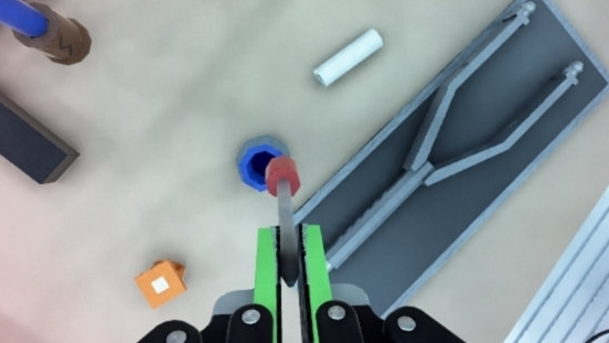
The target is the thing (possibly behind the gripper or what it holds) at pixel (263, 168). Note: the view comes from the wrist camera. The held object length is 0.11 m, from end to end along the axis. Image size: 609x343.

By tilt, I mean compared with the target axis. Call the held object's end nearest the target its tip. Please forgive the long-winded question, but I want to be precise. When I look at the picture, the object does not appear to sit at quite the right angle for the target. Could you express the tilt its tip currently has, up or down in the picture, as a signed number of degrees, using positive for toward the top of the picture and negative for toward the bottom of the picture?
+17°
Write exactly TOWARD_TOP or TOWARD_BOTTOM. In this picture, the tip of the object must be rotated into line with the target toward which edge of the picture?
TOWARD_BOTTOM
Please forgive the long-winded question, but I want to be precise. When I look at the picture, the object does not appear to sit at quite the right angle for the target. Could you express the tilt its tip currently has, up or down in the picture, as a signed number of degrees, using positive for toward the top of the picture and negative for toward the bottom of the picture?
+17°
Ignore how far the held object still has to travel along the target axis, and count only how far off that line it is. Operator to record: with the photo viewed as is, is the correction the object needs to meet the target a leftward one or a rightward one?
Leftward
